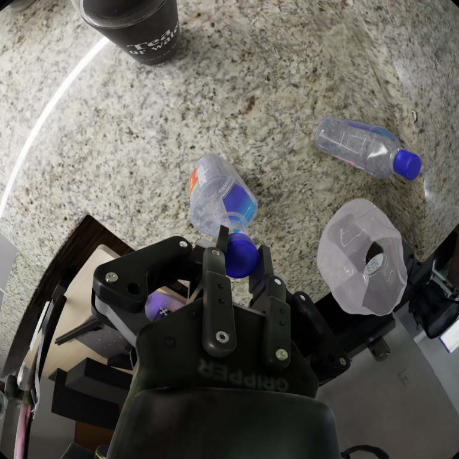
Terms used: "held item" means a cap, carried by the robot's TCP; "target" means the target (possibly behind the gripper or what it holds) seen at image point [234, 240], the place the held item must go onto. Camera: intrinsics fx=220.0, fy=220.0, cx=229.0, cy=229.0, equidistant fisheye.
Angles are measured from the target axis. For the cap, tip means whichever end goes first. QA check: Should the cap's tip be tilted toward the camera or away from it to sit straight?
The tip should be tilted 19° toward the camera.
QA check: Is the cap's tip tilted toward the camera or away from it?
The tip is tilted 19° away from the camera.
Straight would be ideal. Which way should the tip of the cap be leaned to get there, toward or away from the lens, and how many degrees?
Toward the lens, 19°
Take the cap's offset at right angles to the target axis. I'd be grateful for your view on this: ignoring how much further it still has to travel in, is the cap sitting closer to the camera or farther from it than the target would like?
farther
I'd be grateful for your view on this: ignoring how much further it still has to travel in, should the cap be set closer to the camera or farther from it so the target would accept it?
closer
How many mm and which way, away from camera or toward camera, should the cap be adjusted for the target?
3.1 mm toward the camera.
